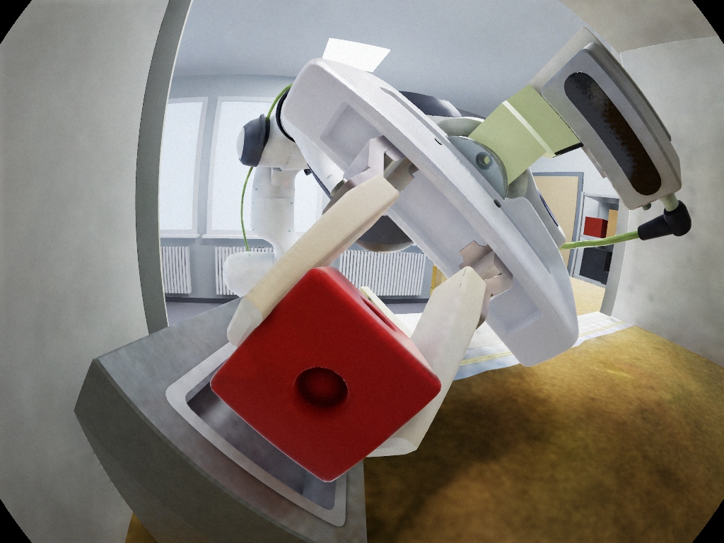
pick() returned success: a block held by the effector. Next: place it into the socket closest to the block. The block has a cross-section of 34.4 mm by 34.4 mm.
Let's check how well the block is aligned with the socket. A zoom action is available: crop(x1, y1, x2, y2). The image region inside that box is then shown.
crop(80, 173, 450, 543)
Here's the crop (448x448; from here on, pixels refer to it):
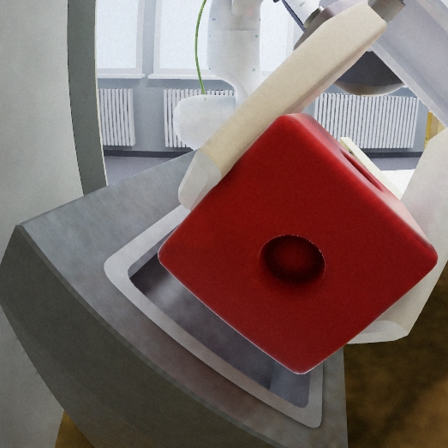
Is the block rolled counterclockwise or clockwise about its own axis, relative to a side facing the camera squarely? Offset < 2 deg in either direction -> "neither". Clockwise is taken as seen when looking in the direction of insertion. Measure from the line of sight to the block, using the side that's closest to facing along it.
Counterclockwise
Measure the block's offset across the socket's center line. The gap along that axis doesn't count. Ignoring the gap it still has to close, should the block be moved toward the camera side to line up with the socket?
Yes
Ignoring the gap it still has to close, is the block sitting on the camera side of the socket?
No
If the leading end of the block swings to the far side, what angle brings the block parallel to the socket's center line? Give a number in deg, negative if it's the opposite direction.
1
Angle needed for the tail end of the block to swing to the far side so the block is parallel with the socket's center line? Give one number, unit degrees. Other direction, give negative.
-1
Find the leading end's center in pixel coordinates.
x=246, y=283
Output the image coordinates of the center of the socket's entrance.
x=241, y=295
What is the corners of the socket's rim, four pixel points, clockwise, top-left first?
x=121, y=273, x=202, y=204, x=315, y=301, x=307, y=412
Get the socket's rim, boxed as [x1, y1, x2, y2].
[121, 204, 315, 412]
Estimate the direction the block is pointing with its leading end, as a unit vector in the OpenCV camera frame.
[-0.69, 0.72, 0.01]
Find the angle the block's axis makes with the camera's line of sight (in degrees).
60 deg
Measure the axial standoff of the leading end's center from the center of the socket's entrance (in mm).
1.0 mm
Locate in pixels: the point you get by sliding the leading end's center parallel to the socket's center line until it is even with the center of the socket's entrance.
x=243, y=286
